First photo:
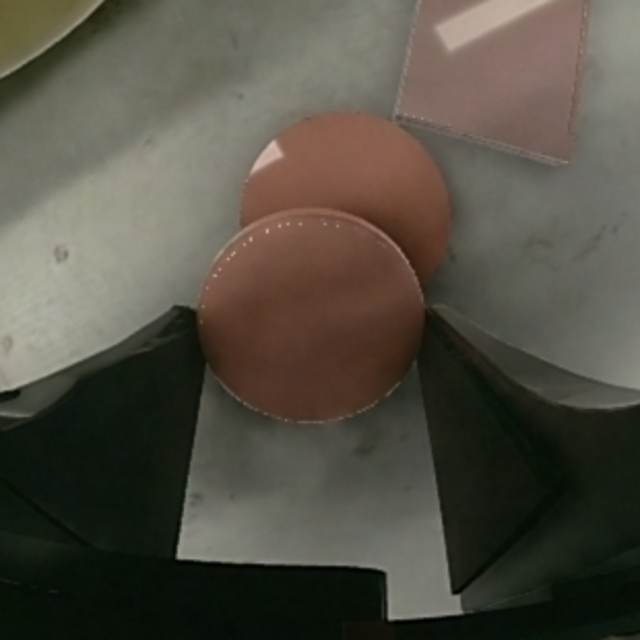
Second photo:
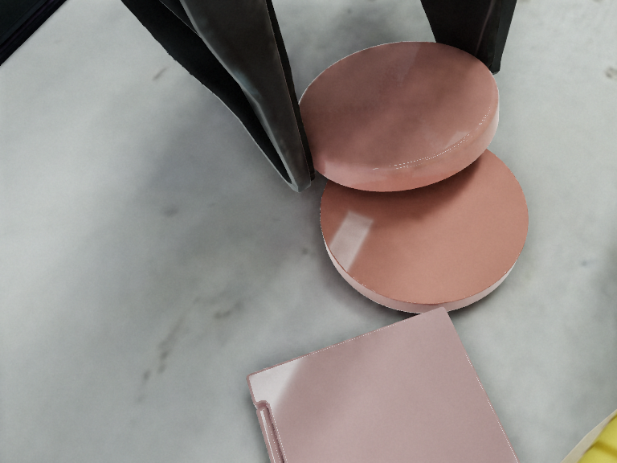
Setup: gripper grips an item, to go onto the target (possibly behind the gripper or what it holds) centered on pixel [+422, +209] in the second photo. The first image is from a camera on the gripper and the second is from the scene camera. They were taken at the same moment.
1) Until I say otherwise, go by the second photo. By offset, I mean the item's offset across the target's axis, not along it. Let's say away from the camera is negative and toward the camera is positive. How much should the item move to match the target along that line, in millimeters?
+25.4 mm
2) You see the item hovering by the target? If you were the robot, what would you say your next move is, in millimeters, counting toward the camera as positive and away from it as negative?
+25.4 mm
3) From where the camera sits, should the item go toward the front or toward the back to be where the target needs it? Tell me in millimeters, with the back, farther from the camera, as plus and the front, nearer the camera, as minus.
-25.4 mm
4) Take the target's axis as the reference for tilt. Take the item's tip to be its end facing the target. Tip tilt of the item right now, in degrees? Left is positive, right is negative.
-9°
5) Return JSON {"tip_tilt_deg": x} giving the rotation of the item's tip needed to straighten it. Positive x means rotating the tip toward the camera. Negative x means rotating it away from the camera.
{"tip_tilt_deg": -10}
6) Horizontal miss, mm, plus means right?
-9.1 mm
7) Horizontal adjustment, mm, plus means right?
9.1 mm
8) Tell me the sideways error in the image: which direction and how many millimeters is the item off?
Left, 9.1 mm
